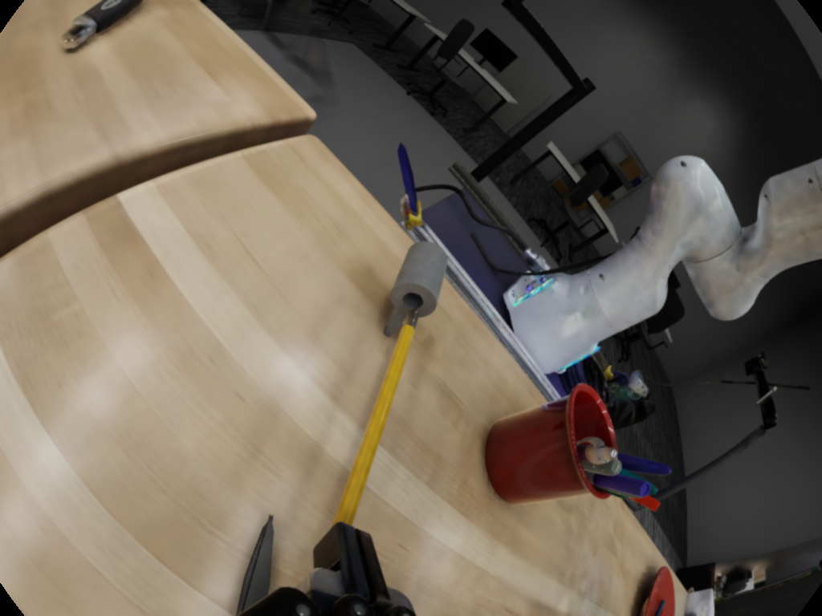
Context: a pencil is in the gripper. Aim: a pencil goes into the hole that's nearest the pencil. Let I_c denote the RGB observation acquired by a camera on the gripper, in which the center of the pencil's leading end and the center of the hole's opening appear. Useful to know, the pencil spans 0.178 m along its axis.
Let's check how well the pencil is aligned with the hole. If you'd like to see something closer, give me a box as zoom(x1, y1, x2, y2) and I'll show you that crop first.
zoom(370, 260, 470, 360)
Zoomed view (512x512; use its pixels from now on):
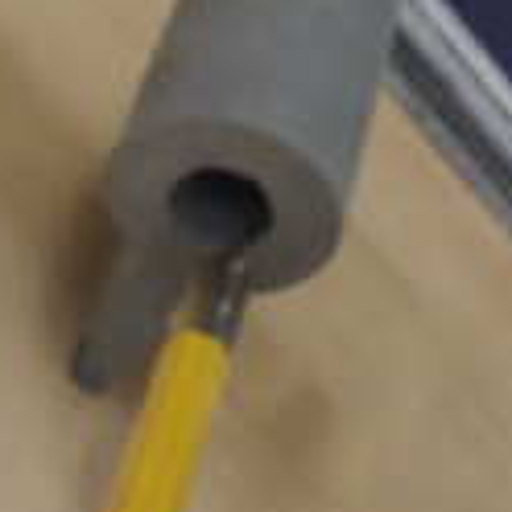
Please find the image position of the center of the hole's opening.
(221, 209)
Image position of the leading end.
(227, 265)
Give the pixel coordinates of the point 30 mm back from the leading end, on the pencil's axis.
(163, 454)
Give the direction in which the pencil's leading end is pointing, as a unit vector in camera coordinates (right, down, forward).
[0.23, -0.67, 0.71]
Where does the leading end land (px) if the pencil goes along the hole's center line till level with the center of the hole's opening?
(239, 228)
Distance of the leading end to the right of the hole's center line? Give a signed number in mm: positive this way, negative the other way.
2.7
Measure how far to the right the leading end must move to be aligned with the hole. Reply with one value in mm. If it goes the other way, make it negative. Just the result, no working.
-2.7
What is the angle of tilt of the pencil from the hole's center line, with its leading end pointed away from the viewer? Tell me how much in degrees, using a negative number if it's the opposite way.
1
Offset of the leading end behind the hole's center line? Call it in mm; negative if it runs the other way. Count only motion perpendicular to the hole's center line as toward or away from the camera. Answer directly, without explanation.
2.3
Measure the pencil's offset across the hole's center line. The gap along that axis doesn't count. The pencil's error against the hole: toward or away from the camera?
Away
